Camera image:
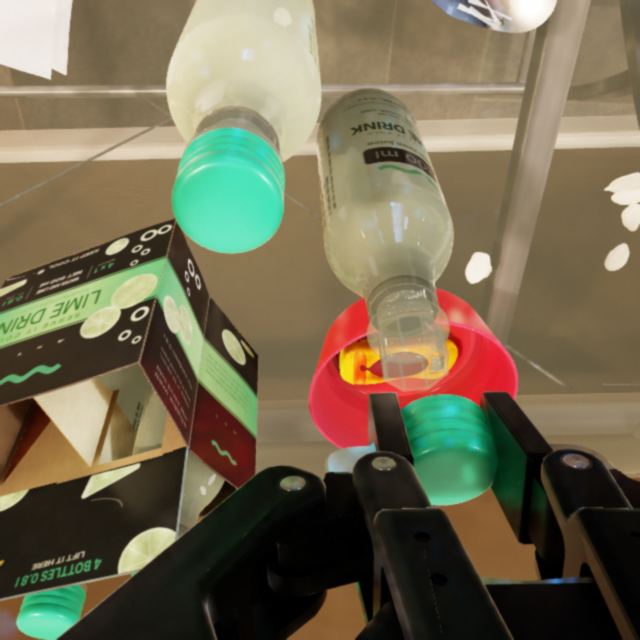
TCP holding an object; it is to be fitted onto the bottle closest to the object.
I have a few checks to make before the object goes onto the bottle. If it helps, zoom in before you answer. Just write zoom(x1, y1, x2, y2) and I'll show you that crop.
zoom(300, 280, 530, 510)
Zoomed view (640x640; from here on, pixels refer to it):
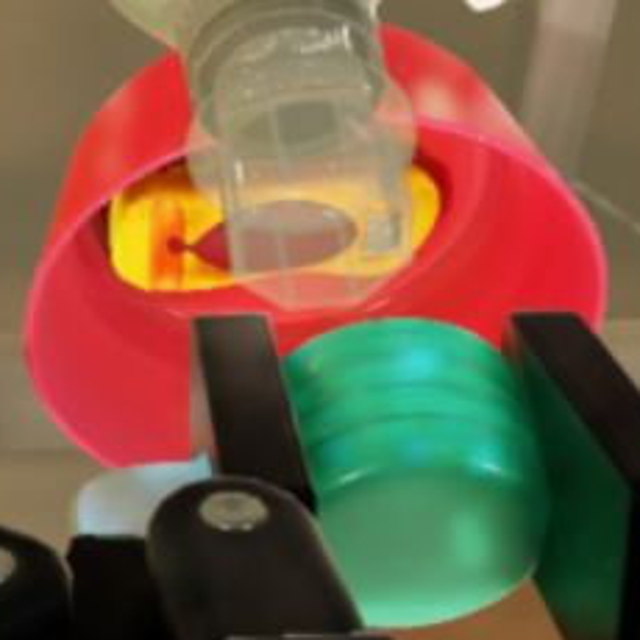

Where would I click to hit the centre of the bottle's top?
[322, 244]

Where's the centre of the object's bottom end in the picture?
[380, 405]

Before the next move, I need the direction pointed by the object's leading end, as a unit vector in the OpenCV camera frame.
[-0.03, -0.64, 0.77]

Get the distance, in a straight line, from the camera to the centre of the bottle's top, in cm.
18.5 cm

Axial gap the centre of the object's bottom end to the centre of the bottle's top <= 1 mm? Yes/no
No

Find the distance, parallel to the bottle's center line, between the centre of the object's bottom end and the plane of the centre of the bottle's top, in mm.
21.0 mm

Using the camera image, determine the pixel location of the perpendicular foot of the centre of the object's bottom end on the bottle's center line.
[355, 400]

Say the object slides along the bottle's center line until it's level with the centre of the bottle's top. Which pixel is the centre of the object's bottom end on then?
[345, 250]

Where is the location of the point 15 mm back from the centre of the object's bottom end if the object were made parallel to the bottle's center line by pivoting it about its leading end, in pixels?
[410, 535]

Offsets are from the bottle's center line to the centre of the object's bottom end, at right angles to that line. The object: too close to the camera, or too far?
Too far

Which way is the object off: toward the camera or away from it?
Away from the camera, 1.5 mm.

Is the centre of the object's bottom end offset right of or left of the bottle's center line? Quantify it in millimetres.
Right, 2.2 mm

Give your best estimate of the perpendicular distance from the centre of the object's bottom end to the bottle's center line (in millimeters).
2.7 mm
